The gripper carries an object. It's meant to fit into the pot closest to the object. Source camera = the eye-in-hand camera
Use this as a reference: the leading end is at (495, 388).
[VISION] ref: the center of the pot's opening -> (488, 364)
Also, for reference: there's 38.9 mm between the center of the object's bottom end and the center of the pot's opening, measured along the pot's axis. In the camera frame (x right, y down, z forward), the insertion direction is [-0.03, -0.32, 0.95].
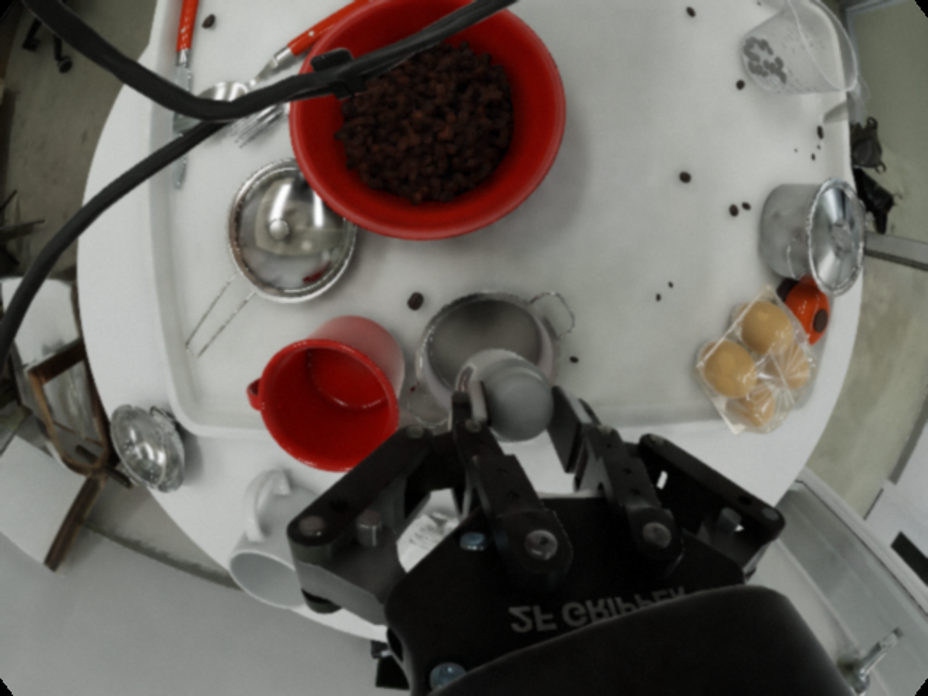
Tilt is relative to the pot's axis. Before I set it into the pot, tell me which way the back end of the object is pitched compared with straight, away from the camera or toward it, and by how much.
Toward the camera by 16.7°
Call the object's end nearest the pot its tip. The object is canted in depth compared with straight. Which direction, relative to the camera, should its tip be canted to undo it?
Toward the camera
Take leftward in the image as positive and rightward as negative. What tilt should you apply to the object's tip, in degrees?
-6.6°
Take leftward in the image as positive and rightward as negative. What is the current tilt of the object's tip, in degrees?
6.6°
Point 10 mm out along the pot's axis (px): (490, 370)
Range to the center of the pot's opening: 26.2 cm
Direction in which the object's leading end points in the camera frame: [-0.07, -0.02, 1.00]
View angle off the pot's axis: 21.9°
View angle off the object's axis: 11.1°
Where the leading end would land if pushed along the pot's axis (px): (489, 364)
